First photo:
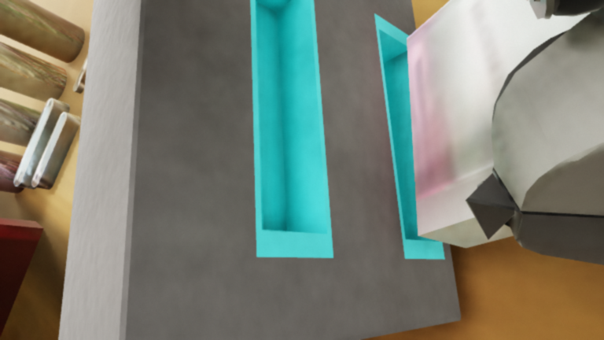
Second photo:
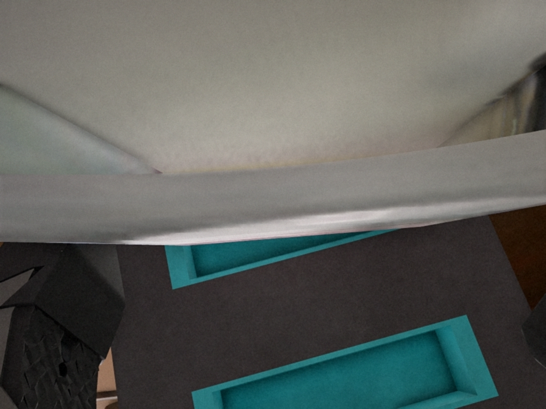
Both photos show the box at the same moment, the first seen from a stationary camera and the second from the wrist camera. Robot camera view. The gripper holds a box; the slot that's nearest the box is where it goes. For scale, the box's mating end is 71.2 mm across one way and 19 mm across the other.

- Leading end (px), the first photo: [433, 134]
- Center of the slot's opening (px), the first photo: [408, 132]
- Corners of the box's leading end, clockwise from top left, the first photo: [406, 38], [445, 58], [465, 248], [417, 235]
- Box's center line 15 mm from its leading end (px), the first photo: [472, 113]
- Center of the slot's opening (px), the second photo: [292, 221]
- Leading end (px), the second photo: [300, 205]
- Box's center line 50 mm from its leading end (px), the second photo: [304, 178]
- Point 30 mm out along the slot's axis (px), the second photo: [294, 187]
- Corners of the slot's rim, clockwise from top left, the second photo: [177, 221], [389, 166], [410, 221], [189, 279]
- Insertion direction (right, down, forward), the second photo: [0.03, 0.32, 0.95]
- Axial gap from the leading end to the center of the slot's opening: 8 mm
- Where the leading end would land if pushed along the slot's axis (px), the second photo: [299, 212]
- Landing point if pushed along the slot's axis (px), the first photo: [413, 141]
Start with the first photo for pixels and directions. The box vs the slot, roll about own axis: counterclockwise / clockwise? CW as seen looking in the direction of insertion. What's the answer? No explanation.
Clockwise
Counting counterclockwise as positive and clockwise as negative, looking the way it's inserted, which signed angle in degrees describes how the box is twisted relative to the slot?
-10.7°
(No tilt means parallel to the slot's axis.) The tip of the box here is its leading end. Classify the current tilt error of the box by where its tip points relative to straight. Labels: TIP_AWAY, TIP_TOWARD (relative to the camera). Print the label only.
TIP_AWAY
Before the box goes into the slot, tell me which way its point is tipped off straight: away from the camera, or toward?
Away
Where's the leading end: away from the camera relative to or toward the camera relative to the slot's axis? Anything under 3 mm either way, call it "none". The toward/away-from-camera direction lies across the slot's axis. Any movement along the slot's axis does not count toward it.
none
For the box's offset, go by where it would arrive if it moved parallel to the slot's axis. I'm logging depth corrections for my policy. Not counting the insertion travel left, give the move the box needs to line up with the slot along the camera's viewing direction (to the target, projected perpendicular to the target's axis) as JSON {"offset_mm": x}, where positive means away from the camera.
{"offset_mm": -1}
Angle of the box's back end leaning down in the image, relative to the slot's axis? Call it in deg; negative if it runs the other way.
-8.5
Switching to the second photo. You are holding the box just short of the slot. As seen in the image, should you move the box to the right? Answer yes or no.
No
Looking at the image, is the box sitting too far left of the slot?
No
